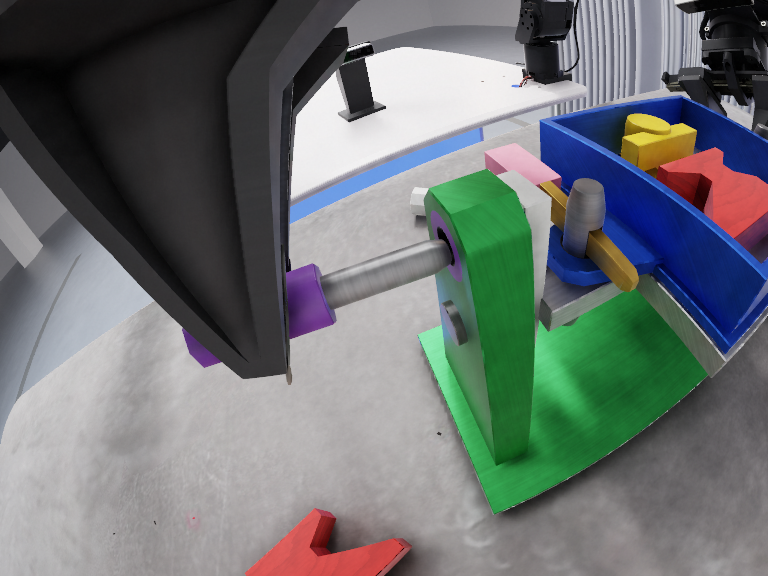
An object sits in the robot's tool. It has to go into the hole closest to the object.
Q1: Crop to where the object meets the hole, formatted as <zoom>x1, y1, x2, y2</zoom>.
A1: <zoom>290, 130, 480, 320</zoom>
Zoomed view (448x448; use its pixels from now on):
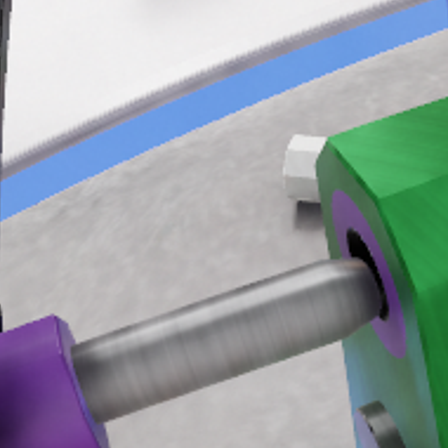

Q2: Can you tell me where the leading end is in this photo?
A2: (370, 286)

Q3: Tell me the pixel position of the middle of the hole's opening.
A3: (368, 274)

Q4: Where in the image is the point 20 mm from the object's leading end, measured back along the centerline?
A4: (174, 353)

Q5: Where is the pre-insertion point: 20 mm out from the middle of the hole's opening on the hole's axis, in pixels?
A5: (182, 350)

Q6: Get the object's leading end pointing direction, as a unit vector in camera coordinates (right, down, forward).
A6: [0.94, -0.33, 0.05]

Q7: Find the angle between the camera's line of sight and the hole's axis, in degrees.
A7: 77 deg

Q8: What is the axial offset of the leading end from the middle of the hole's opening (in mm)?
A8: 0.8 mm

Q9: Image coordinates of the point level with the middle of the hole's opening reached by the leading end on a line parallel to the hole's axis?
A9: (377, 283)

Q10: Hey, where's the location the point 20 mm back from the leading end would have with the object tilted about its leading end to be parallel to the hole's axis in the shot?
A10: (179, 365)

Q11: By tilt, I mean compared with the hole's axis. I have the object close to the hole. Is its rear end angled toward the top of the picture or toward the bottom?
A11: Top

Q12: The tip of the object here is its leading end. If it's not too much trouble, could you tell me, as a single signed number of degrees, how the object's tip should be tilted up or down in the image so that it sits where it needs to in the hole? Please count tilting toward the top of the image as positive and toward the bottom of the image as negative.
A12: +4°

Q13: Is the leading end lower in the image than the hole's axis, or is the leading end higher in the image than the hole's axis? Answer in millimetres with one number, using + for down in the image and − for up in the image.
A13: 1.2

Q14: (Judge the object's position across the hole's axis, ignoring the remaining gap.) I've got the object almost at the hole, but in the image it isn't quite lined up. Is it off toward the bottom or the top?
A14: bottom

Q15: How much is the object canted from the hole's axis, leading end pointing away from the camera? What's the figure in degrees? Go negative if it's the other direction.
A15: 2
